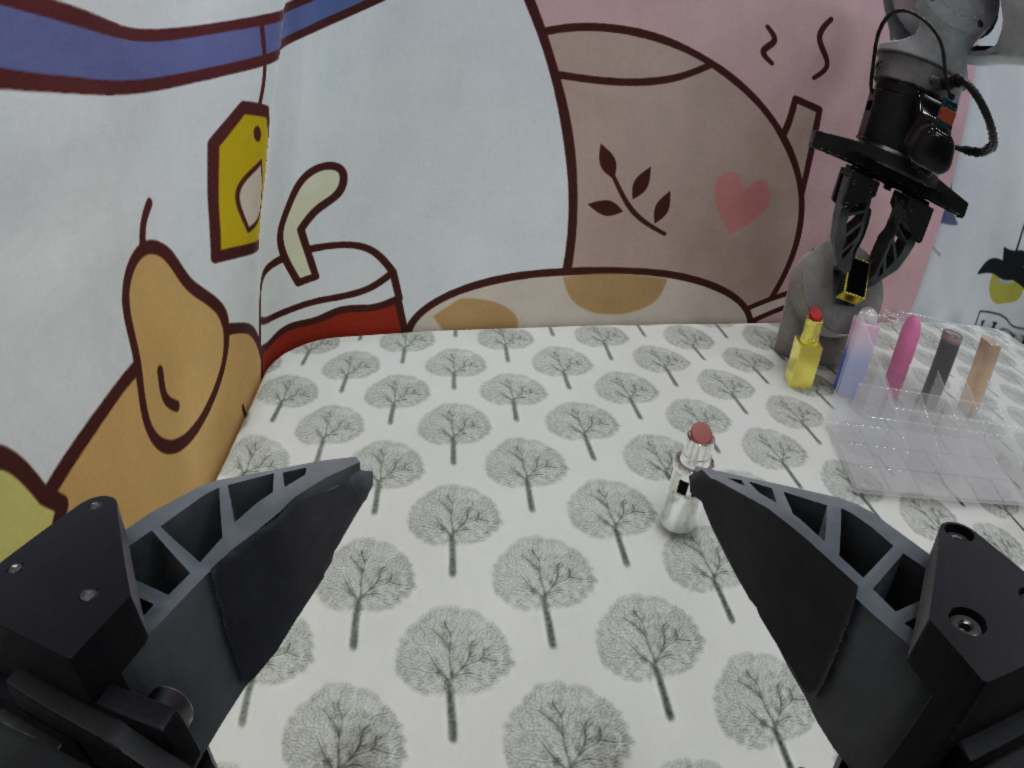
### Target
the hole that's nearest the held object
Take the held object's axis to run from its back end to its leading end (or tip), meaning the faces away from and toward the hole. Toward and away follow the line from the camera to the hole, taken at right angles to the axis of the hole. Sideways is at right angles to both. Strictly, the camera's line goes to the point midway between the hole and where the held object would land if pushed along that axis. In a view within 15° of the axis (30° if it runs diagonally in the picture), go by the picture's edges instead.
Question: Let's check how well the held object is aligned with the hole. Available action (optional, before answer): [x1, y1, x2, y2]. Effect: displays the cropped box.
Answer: [800, 240, 900, 340]
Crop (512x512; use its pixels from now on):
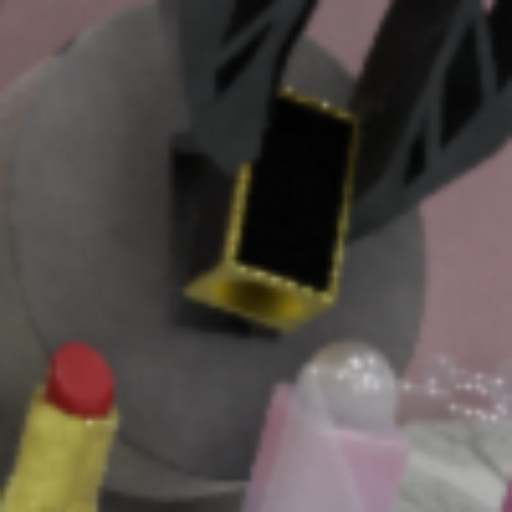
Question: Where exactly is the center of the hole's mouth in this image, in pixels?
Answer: (226, 235)
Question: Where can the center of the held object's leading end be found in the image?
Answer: (250, 222)
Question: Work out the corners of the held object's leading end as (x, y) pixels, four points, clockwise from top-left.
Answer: (211, 113), (317, 152), (288, 332), (181, 294)
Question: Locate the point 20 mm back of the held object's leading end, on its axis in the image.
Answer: (293, 190)
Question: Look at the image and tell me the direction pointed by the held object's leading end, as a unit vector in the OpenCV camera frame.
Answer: [0.24, 0.09, 0.97]
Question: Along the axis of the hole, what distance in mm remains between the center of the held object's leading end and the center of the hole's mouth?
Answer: 12.1 mm
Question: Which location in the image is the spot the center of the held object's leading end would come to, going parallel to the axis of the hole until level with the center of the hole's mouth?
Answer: (222, 234)
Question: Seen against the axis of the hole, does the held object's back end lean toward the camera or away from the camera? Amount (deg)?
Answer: Toward, 1°
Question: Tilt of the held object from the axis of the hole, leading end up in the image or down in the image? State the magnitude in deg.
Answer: Down, 6°
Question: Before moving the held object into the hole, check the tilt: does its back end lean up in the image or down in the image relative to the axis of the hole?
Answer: Up
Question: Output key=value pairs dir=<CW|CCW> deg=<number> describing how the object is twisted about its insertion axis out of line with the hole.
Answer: dir=CW deg=12
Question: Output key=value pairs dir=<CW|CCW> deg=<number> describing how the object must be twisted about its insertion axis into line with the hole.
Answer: dir=CCW deg=12
